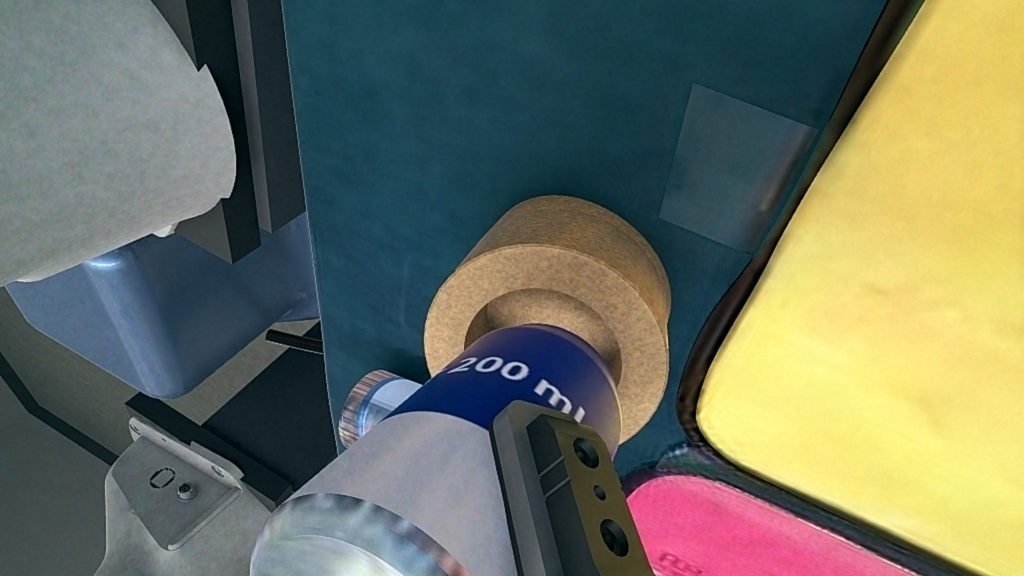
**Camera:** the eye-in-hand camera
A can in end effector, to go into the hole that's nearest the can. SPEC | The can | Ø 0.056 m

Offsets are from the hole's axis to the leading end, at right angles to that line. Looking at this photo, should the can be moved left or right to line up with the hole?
It should be moved left.

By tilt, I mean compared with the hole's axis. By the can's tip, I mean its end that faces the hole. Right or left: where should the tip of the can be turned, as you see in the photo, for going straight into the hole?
left

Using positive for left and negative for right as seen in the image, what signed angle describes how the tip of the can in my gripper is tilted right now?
-11°

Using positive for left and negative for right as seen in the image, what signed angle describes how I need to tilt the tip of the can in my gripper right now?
11°

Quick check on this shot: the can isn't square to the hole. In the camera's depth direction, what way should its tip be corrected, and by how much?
Toward the camera, 3°

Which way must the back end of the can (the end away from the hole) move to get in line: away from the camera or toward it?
Away from the camera

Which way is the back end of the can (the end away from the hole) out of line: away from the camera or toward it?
Toward it

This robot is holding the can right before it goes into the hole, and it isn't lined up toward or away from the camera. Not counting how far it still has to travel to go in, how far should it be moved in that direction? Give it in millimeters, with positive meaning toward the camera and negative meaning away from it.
+1.8 mm

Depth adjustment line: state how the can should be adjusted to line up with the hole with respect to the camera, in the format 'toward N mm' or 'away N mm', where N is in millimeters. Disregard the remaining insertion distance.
toward 1.8 mm
